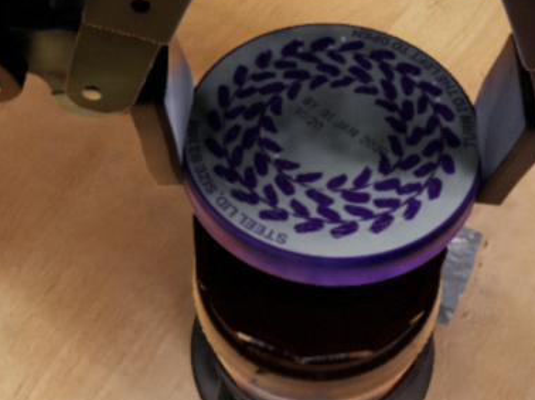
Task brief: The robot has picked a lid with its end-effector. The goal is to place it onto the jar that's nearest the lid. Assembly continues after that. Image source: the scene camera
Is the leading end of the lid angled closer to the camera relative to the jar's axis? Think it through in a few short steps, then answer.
Leading end at (331, 150)
10 mm back along its center line: (333, 122)
If it were straight, that would be at (333, 127)
The difference has a component of 4.4 px farther from the camera
At about 4.01 px/mm, that's 4.4 / 4.01 = 1.1 mm
Its top leans asin(1.1 / 10) = 6° that way, so its leading end points closer to the camera
Final answer: yes
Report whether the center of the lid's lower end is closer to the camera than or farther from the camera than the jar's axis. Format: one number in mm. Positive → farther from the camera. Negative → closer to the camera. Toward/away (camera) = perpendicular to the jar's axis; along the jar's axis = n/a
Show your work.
Leading end at (331, 150), jar at (319, 231)
Gap along the axis ≈ 12.5 mm
Pushed straight on, it lands at (329, 175)
Its miss has a component of 56.5 px farther from the camera
Scale that way ≈ 3.82 px/mm
Offset = 56.5 / 3.82 = 14.8 mm
Final answer: 14.8
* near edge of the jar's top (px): (311, 359)
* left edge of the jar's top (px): (191, 225)
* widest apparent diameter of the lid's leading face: 299 px
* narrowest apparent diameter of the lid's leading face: 240 px
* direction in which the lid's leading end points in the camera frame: [0.02, 0.28, 0.96]
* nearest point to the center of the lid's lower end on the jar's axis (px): (320, 209)
